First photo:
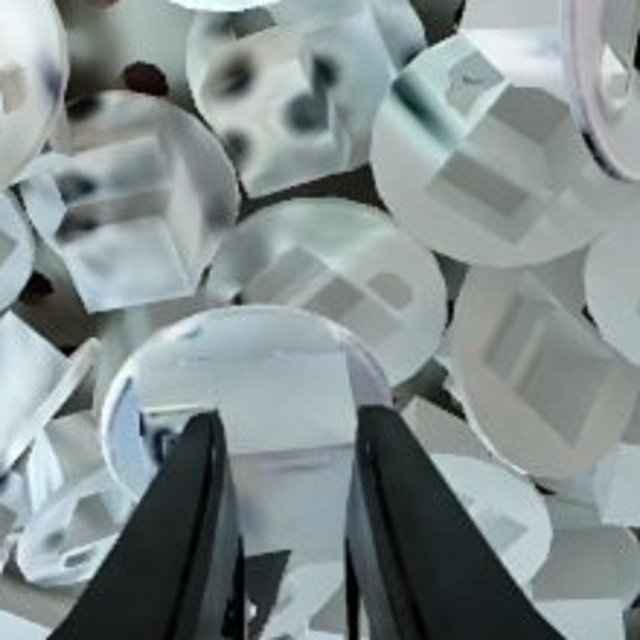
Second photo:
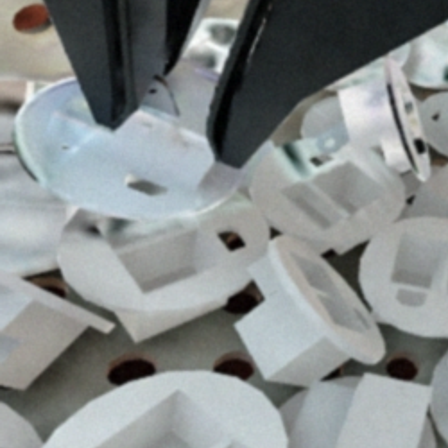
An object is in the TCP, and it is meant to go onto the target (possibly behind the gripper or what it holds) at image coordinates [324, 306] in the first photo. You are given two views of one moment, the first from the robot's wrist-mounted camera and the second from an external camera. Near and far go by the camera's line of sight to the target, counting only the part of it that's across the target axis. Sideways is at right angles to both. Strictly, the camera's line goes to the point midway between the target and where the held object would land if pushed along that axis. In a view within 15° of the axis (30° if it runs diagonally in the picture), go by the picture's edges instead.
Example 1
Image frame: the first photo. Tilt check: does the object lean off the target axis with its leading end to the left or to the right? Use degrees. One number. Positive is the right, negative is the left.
-12
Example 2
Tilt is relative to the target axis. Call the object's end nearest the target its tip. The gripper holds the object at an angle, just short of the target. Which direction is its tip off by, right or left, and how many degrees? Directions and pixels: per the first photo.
Left, 12 degrees
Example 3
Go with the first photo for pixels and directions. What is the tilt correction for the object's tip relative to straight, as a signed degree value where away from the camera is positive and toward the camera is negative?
-3°
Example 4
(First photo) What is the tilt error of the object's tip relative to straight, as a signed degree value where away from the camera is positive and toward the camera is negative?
+3°
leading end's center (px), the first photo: (248, 413)
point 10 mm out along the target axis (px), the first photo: (318, 356)
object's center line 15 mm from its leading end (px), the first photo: (256, 521)
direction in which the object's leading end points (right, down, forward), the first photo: [-0.10, -0.39, 0.91]
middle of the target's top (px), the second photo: (173, 238)
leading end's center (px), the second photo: (139, 150)
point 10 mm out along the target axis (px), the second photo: (177, 205)
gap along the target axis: 21.2 mm
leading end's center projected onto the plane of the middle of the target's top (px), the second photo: (132, 225)
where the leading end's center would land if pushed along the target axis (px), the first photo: (272, 299)
